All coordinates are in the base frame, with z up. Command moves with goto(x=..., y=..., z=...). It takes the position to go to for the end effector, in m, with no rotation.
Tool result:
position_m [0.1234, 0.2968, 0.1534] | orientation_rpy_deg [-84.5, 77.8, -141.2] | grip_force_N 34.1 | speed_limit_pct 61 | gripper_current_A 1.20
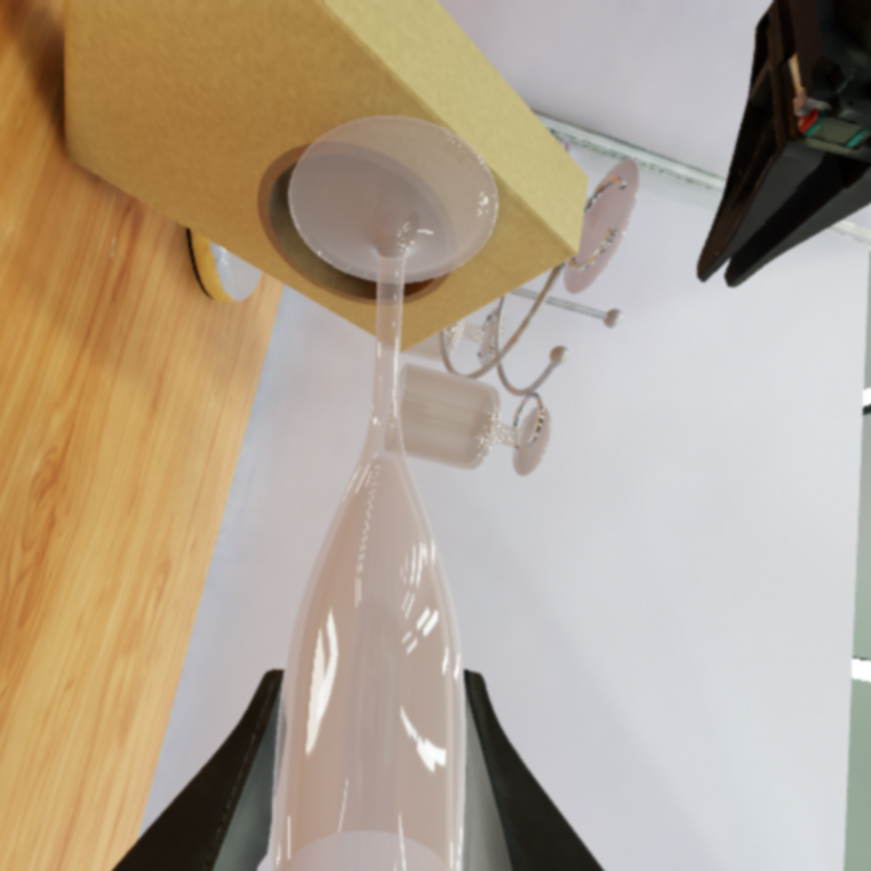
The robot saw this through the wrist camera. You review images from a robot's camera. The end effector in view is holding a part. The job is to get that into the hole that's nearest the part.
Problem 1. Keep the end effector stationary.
goto(x=0.1234, y=0.2968, z=0.1534)
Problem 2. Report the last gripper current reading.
1.20 A
